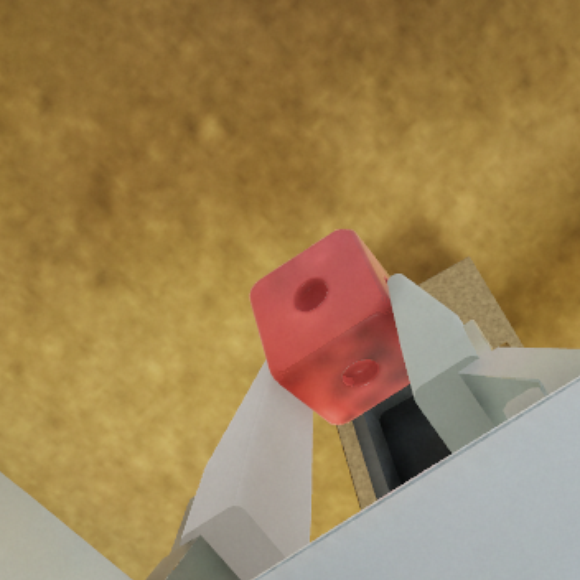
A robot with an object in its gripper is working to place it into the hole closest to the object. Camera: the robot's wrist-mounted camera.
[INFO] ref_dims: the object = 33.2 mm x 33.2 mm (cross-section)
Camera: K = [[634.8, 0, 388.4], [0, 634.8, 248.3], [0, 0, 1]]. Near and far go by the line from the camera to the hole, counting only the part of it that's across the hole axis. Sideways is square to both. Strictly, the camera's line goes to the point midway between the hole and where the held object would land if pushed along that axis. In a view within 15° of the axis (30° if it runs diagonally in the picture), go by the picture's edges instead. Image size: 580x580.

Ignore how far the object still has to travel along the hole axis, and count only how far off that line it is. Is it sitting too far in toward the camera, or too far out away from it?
Too far out away from it
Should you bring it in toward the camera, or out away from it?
In toward the camera
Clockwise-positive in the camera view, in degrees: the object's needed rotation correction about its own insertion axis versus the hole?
3°
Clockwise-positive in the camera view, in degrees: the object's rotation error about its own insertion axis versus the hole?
-3°
